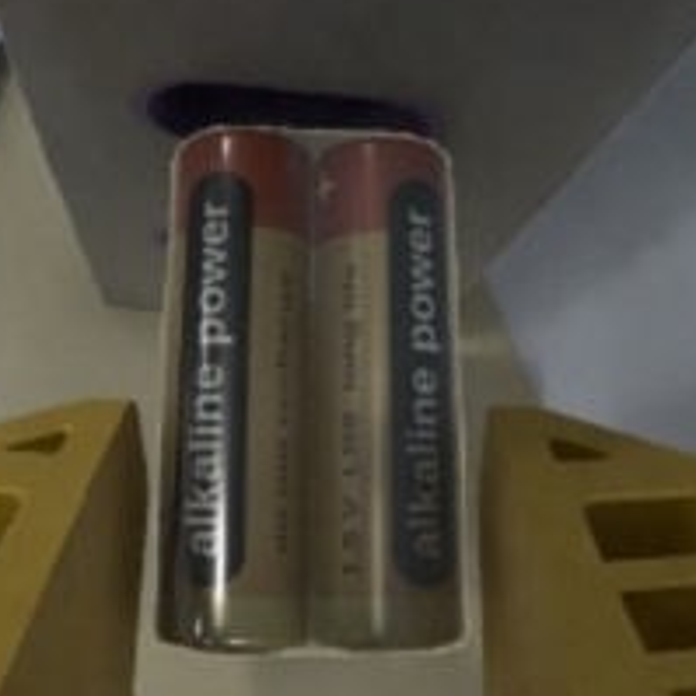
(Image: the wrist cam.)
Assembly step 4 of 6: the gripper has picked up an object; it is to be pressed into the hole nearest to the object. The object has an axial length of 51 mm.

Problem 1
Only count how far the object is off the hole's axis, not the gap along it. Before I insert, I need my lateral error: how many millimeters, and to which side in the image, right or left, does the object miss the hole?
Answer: 3 mm, right
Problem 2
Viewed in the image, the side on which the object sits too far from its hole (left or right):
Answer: Right
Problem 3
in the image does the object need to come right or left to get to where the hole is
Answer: left
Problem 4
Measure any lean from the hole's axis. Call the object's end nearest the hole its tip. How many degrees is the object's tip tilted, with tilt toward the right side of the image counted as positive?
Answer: -3°
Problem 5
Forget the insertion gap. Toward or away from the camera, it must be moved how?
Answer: Away from the camera
